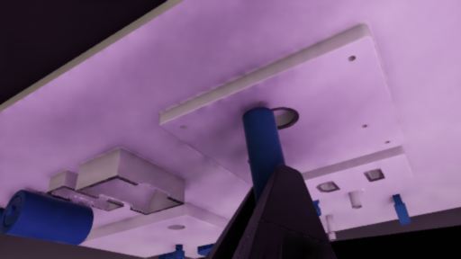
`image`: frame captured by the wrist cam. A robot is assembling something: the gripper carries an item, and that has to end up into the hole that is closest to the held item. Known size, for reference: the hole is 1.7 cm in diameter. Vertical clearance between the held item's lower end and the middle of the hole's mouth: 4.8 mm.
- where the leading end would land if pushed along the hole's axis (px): (256,108)

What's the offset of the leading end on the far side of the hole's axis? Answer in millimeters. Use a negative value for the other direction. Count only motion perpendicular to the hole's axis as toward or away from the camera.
-13
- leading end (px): (257,116)
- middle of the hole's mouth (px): (278,119)
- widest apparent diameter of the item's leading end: 32 px
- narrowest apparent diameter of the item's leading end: 18 px
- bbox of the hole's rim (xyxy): [262, 109, 294, 127]
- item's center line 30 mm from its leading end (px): (268,170)
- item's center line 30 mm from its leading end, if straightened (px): (264,171)

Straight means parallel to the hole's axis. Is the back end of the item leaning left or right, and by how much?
Right, 3°

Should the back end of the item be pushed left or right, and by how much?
Left, 3°

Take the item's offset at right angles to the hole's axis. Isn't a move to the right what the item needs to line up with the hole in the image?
Yes

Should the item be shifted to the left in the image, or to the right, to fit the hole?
It should be shifted to the right.
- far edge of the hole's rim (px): (279,127)
